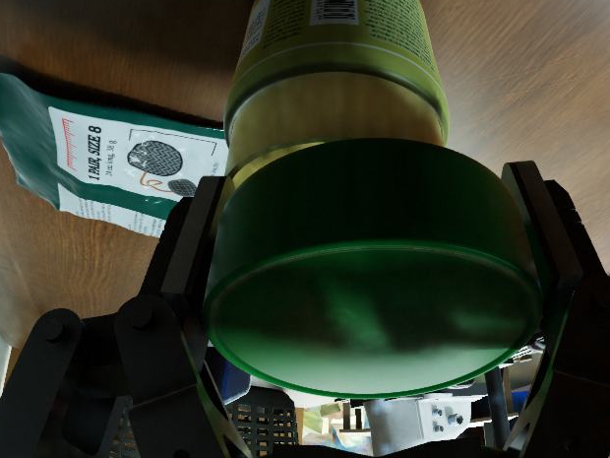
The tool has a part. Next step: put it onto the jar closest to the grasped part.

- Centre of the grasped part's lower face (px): (370, 255)
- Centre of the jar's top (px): (336, 208)
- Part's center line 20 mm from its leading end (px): (373, 333)
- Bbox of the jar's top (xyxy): [221, 136, 449, 255]
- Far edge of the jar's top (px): (340, 255)
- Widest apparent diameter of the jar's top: 229 px
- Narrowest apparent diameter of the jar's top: 118 px
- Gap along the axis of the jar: 19.5 mm
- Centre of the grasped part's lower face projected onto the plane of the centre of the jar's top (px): (367, 183)
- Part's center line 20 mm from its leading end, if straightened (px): (374, 340)

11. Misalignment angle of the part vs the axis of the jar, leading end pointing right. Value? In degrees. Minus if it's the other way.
1

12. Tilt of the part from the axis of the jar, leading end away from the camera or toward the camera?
Away

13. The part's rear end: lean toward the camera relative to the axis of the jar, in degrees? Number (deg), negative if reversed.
13

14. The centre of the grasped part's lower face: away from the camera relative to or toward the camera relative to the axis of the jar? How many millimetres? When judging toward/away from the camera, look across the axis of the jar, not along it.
Toward, 11.7 mm

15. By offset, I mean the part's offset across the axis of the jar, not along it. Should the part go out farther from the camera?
Yes
